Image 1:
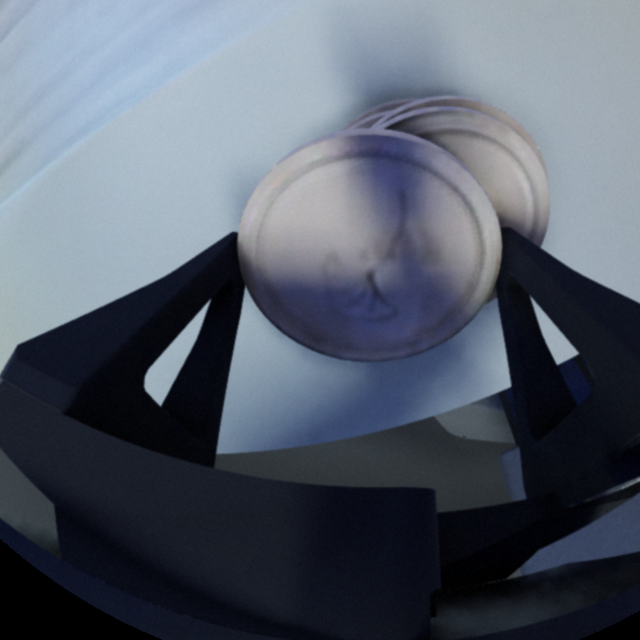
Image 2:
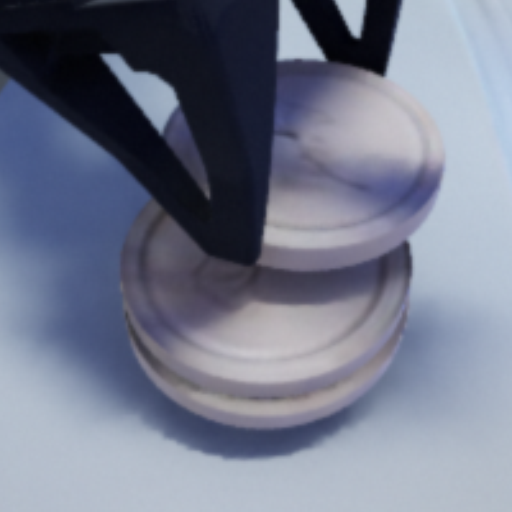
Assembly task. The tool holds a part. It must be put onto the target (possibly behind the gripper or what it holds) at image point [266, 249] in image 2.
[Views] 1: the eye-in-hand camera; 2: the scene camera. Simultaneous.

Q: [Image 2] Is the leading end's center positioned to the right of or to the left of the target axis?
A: Right
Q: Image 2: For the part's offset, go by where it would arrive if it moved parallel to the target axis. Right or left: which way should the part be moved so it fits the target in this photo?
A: left
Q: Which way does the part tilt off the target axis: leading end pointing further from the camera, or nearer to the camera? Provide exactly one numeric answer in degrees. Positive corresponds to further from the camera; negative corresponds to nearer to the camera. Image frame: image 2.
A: -1
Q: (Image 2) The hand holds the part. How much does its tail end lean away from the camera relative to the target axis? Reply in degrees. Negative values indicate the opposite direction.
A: +1
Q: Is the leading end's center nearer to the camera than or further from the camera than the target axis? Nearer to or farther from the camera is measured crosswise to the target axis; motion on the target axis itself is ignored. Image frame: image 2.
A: Further
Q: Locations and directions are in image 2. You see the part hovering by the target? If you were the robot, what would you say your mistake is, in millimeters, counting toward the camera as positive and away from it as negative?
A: -23.5 mm
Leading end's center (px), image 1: (369, 253)
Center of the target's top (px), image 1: (443, 227)
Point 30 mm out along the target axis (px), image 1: (463, 274)
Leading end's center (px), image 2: (301, 160)
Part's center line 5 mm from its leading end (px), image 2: (302, 146)
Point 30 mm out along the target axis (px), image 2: (268, 165)
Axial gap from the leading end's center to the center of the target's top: 10.8 mm
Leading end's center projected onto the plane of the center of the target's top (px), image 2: (300, 188)
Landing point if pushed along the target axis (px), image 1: (369, 238)
